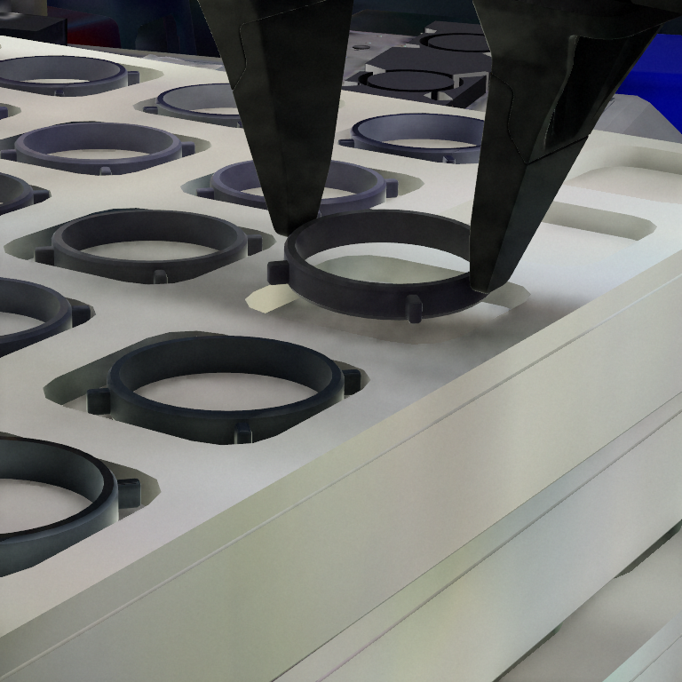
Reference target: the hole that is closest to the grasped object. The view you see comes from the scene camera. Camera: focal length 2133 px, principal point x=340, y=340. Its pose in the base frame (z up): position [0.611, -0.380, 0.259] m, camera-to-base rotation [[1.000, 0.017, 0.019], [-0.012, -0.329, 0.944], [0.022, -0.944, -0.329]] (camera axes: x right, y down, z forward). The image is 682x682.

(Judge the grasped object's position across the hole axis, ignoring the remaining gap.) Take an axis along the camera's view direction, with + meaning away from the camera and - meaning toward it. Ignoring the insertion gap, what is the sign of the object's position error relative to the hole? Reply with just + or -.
-

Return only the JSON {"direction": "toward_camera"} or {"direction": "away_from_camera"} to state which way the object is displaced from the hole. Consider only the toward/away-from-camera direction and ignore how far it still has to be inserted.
{"direction": "toward_camera"}

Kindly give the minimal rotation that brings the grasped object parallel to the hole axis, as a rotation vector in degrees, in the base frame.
[-5, 0, 0]

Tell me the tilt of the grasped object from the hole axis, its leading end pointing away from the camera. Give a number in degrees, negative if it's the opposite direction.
5.3

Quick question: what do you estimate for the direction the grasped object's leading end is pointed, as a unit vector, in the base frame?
[-0.01, 0.09, -1.00]

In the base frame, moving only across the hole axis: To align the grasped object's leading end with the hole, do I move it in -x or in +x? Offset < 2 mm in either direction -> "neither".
neither

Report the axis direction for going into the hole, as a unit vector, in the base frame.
[0.00, 0.00, -1.00]

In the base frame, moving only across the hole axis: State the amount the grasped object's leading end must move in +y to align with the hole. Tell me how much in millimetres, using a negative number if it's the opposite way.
3
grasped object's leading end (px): x=389, y=278
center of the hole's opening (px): x=389, y=297
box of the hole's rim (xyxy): [223, 249, 550, 353]
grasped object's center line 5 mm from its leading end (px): x=390, y=256
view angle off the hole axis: 72.0 deg
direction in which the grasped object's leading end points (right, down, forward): [-0.03, 0.91, 0.41]
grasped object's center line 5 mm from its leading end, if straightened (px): x=390, y=256
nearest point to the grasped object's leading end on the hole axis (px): x=390, y=273
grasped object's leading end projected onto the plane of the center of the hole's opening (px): x=388, y=302
